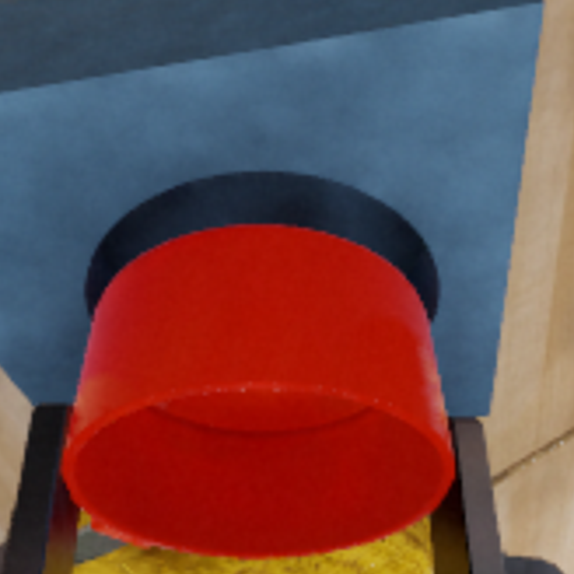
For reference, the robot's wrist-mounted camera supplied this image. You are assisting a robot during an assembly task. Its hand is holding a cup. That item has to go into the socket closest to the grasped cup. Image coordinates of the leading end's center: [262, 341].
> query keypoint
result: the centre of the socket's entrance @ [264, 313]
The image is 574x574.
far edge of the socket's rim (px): [266, 408]
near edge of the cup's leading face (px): [260, 219]
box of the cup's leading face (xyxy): [96, 219, 426, 424]
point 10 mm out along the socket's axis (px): [265, 350]
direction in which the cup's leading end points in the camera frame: [-0.02, -0.84, 0.55]
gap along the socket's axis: 4.4 mm
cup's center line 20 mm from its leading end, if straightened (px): [264, 419]
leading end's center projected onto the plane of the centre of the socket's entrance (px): [262, 325]
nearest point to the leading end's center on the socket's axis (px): [264, 329]
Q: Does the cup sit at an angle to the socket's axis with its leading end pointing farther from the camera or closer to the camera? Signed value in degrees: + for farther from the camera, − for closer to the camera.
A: -1
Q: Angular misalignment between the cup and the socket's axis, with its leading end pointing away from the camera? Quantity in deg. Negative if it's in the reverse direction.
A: -1
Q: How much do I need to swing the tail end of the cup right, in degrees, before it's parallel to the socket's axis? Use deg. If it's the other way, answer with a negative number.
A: 1
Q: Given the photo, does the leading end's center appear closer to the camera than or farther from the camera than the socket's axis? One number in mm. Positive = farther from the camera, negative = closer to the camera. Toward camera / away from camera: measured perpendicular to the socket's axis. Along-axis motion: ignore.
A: 4.0
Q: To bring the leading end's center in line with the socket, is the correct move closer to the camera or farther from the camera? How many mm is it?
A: 4.0 mm closer
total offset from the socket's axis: 4.1 mm
